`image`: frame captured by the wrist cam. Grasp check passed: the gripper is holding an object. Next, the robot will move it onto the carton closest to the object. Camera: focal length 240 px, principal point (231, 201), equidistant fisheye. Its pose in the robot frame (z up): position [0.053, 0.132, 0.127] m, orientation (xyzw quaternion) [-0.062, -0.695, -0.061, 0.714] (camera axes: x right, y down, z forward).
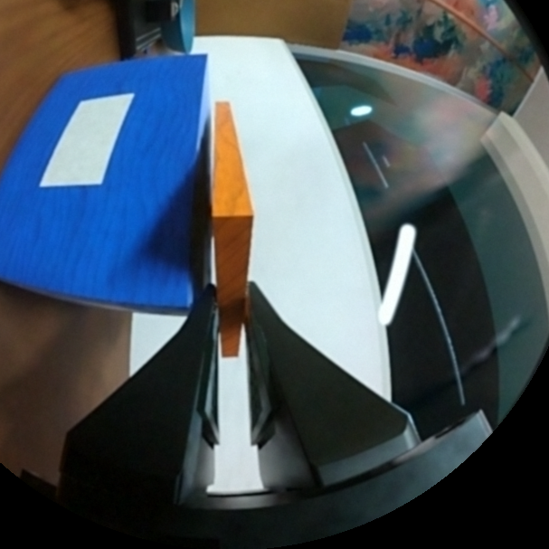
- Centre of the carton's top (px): (207, 198)
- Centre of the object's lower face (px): (216, 218)
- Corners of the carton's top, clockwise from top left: (208, 52), (214, 167), (211, 317), (187, 308)
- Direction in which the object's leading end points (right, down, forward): [-1.00, 0.02, -0.05]
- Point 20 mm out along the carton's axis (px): (237, 198)
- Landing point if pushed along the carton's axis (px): (205, 218)

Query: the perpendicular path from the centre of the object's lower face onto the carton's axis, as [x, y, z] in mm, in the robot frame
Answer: [-24.3, -8.0, 0.0]

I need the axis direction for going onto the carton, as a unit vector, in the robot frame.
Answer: [0.00, 0.00, -1.00]

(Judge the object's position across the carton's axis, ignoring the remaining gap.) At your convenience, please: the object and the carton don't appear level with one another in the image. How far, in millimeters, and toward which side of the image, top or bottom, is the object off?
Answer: Toward the bottom, 13 mm

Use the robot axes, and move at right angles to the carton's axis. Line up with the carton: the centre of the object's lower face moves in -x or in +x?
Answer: -x

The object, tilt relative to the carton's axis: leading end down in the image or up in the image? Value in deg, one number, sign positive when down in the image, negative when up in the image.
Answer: +1

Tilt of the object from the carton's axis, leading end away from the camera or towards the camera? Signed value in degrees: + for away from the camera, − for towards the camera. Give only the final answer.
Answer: -1

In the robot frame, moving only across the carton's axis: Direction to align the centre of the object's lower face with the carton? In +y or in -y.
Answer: -y

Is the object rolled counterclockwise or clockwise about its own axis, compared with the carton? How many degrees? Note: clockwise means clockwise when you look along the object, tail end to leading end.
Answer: Clockwise, 25°

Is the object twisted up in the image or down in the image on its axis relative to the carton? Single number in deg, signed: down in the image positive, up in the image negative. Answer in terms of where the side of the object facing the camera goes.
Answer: -25
